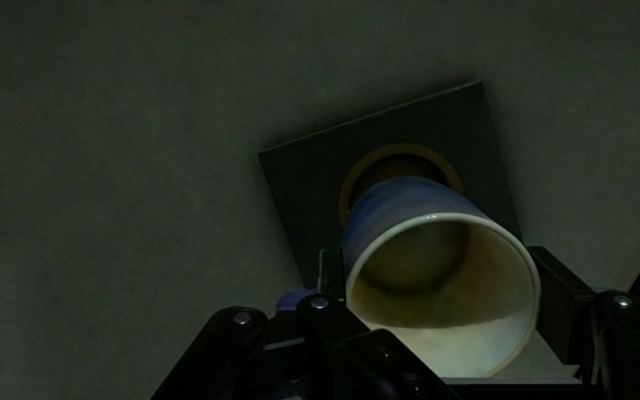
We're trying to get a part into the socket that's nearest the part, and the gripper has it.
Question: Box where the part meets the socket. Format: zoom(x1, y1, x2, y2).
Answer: zoom(210, 60, 490, 340)
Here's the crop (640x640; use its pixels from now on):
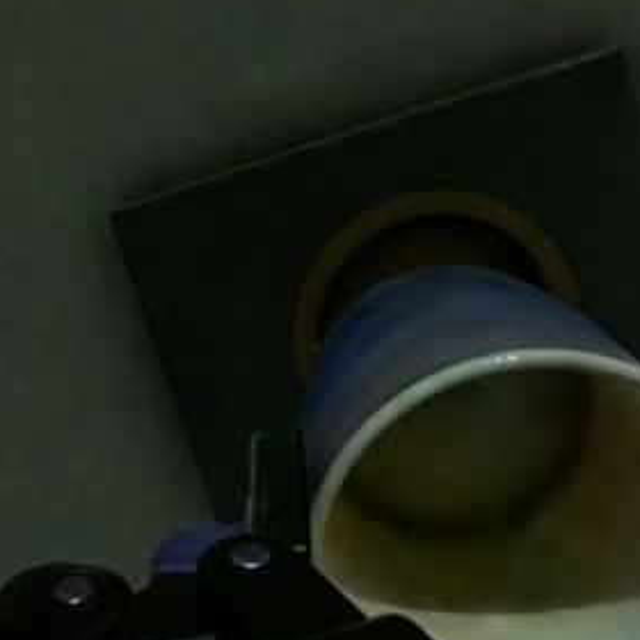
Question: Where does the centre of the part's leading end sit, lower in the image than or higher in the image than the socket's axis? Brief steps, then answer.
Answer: Leading end at [444, 398], socket at [437, 334]
Gap along the axis ≈ 65.9 mm
Pushed straight in, it lands at [409, 326]
Its miss has a component of 7.2 px up in the image
Scale that way ≈ 3.86 px/mm
Offset = 7.2 / 3.86 = 1.9 mm
So: higher
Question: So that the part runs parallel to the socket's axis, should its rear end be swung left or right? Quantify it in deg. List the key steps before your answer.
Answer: Leading end at [444, 398]
50 mm back along its center line: [502, 514]
If it were straight, that would be at [491, 491]
The difference has a component of 12.9 px right
At about 6.77 px/mm, that's 12.9 / 6.77 = 1.9 mm
Its rear end leans asin(1.9 / 50) = 2° that way, so its leading end points left
So: 2° left
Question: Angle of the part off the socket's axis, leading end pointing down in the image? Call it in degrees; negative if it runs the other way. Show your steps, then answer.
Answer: Leading end at [444, 398]
50 mm back along its center line: [502, 514]
If it were straight, that would be at [491, 491]
The difference has a component of 23.1 px down in the image
At about 6.35 px/mm, that's 23.1 / 6.35 = 3.6 mm
Its rear end leans asin(3.6 / 50) = 4° that way, so its leading end points up in the image
So: -4
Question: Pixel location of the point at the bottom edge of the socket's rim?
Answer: [433, 449]
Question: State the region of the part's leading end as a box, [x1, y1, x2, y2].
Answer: [306, 263, 584, 524]
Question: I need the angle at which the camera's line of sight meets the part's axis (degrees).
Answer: 22
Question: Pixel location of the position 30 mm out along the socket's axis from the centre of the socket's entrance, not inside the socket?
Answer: [454, 363]
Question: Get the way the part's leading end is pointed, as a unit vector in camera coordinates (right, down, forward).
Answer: [0.00, -0.28, 0.96]
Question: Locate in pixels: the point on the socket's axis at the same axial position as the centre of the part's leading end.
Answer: [481, 408]
